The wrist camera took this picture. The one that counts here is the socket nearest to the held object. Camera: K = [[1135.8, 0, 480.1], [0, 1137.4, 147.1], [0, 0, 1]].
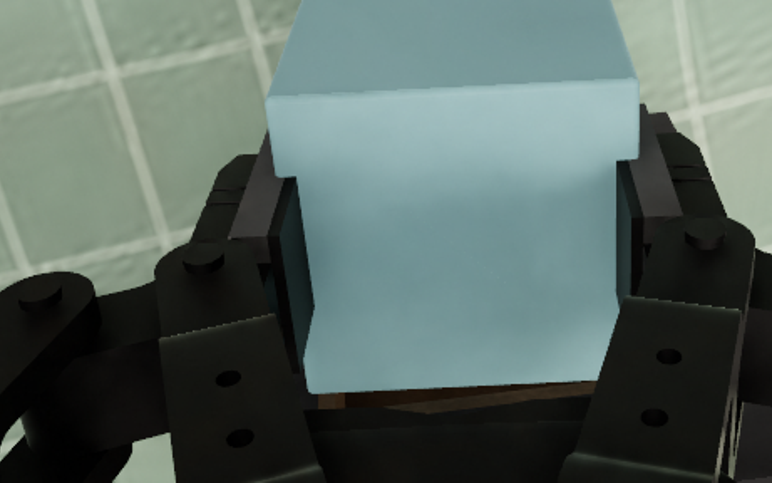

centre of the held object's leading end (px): [470, 294]
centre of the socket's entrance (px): [467, 297]
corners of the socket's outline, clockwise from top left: [328, 231], [573, 205], [635, 376], [335, 412]
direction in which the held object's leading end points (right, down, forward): [0.05, 0.89, 0.46]

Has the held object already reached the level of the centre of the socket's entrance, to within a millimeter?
no
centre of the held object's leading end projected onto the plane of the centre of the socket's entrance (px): [473, 352]

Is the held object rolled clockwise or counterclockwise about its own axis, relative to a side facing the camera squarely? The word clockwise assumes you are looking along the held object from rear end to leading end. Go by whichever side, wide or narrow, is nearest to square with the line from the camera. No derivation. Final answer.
clockwise

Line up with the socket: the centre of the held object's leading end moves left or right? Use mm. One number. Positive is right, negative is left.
0

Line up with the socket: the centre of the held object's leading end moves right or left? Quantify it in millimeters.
0 mm

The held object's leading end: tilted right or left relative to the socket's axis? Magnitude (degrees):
right, 1°

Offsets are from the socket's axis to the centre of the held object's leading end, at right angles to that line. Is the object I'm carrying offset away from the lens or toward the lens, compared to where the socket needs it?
It's offset toward the lens.

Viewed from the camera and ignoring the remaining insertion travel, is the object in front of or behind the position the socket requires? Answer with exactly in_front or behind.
in_front

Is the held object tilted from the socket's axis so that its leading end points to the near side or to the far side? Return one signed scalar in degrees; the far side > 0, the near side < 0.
-5

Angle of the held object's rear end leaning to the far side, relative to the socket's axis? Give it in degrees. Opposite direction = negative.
5

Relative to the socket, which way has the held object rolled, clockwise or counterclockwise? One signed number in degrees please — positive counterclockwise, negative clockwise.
-7

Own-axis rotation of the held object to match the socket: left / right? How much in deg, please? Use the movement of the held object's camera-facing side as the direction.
right, 7°
